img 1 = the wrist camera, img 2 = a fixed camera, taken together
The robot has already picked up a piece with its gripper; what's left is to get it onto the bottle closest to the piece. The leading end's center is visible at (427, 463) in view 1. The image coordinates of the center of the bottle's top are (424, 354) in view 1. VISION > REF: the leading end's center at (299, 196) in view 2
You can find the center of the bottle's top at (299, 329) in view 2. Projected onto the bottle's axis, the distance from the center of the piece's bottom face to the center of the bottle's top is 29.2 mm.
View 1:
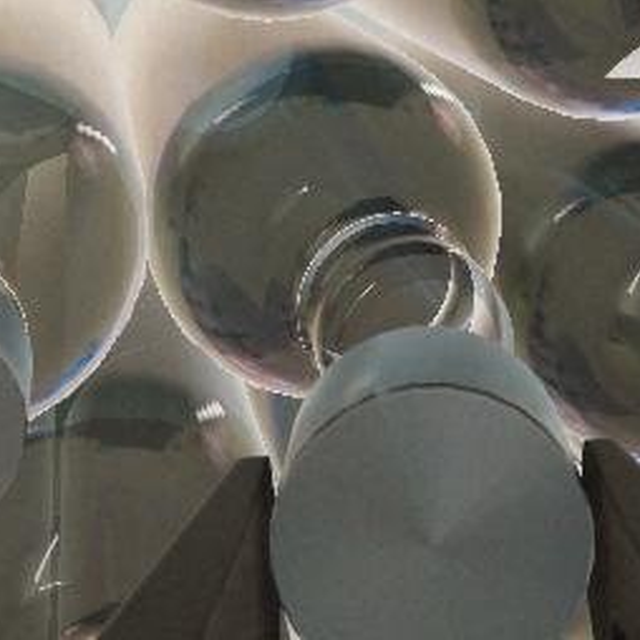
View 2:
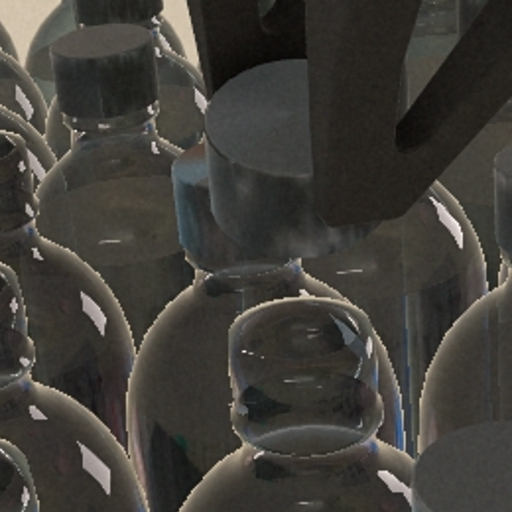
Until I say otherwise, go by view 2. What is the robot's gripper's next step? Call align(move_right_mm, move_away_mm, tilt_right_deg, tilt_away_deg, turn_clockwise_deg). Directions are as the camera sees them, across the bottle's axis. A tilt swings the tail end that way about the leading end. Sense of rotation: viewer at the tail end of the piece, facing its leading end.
align(-1.8, 9.1, -1, 18, 0)
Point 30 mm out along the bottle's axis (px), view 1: (512, 477)
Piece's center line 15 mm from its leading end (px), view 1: (431, 536)
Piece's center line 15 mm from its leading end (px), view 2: (295, 123)
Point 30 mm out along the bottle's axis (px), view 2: (285, 169)
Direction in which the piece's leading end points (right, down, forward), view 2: [0.15, 0.73, 0.66]
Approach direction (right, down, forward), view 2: [0.14, 0.90, 0.41]
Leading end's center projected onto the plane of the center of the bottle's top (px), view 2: (312, 355)
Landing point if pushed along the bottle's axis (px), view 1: (357, 343)
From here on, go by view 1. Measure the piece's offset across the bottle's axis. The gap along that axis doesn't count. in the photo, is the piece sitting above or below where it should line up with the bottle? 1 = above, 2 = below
1
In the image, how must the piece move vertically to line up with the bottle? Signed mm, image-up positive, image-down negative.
-3 mm
